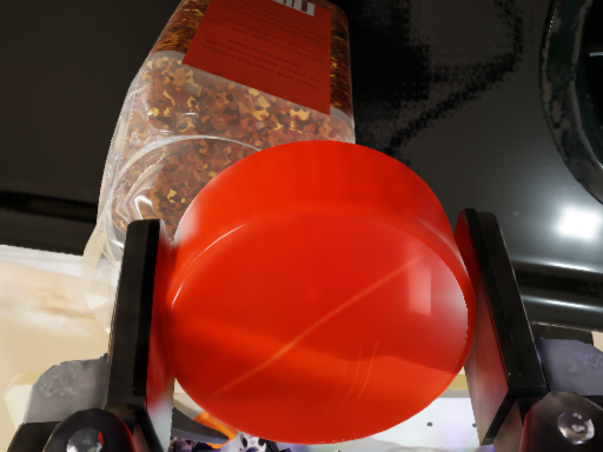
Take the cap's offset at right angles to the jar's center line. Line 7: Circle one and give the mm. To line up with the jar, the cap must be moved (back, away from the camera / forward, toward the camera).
Back, away from the camera, 13.8 mm
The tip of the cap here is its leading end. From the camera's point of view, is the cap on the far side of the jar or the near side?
The near side
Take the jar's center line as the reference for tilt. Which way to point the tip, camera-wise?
Toward the camera.
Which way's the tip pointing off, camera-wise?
Away from the camera.
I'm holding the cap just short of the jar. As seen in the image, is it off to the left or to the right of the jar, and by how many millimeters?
To the right, 22.7 mm
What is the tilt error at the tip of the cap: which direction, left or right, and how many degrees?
Left, 5°
